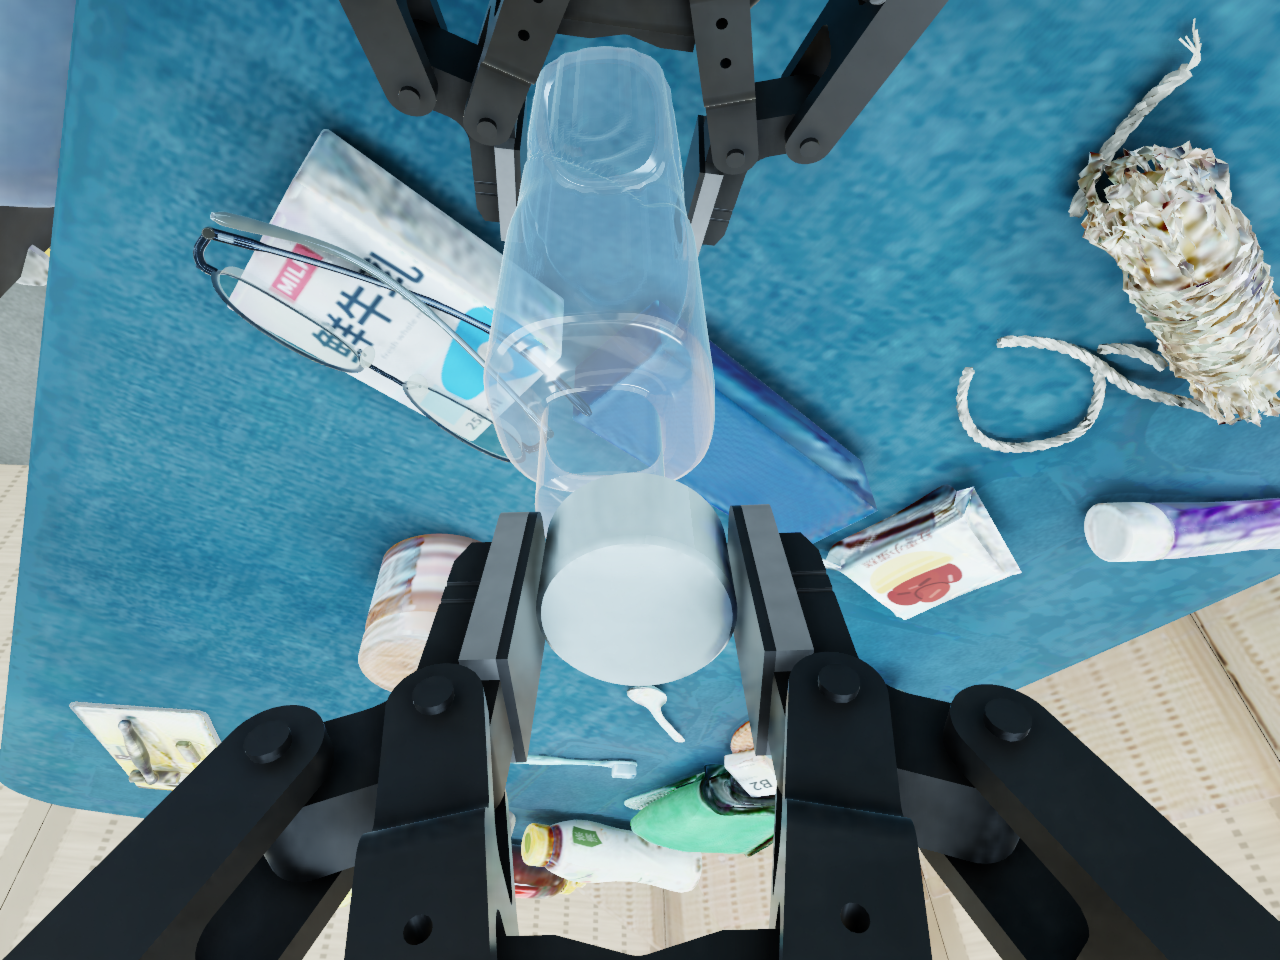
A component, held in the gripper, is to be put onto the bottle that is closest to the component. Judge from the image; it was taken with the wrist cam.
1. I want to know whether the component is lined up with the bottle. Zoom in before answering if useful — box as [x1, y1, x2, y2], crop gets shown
[450, 300, 840, 690]
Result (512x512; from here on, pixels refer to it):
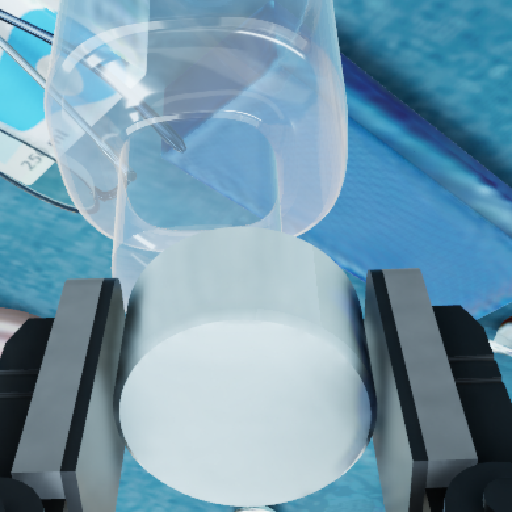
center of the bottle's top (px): (200, 285)
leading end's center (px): (244, 327)
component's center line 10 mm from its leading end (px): (244, 375)
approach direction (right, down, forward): [-0.03, -0.75, 0.67]
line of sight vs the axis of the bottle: 51°
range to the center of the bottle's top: 13.9 cm
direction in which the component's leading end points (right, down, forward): [0.00, -0.56, 0.83]
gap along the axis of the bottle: 7.6 mm
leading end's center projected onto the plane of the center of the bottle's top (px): (243, 286)
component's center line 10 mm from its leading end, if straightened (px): (247, 387)

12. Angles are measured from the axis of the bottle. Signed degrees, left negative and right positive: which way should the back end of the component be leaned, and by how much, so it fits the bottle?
+2°

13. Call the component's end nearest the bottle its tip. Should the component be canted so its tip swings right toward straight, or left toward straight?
Left

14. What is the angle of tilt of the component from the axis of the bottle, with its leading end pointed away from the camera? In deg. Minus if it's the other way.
14
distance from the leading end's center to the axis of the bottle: 6.3 mm
